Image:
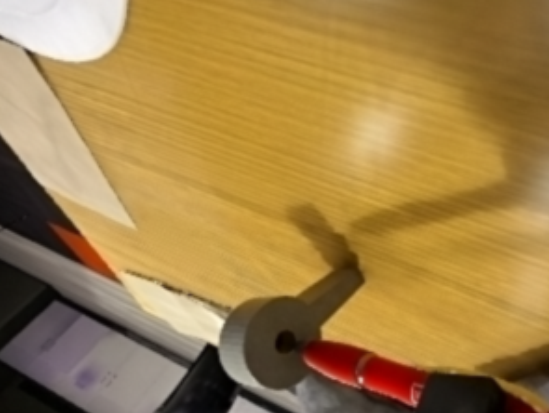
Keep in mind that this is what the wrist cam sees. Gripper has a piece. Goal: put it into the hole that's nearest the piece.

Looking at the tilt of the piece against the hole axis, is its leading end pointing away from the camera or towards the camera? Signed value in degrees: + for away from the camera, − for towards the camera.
3

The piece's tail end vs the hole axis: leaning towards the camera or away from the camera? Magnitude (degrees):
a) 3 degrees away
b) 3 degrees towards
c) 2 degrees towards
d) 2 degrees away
b

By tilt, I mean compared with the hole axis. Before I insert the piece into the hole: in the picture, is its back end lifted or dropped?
Dropped

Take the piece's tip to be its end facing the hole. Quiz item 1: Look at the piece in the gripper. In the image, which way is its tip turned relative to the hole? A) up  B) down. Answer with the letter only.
A

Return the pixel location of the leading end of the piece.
[296, 346]

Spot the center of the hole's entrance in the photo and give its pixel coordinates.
[285, 342]

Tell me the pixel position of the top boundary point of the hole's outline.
[287, 329]

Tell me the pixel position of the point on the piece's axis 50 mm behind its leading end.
[366, 369]

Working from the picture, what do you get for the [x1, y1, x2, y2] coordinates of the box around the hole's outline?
[275, 329, 295, 354]

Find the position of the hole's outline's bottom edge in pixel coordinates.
[283, 354]

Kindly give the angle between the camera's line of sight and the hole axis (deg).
33 degrees

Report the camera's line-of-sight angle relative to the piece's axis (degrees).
32 degrees

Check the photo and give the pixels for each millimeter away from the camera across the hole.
1.8

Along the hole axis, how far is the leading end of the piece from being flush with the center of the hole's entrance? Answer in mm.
11.9 mm

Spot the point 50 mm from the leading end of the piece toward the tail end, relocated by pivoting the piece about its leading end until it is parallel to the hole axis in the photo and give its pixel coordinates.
[374, 353]

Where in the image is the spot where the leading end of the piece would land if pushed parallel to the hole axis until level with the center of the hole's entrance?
[281, 344]

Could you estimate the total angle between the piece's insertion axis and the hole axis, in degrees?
7 degrees
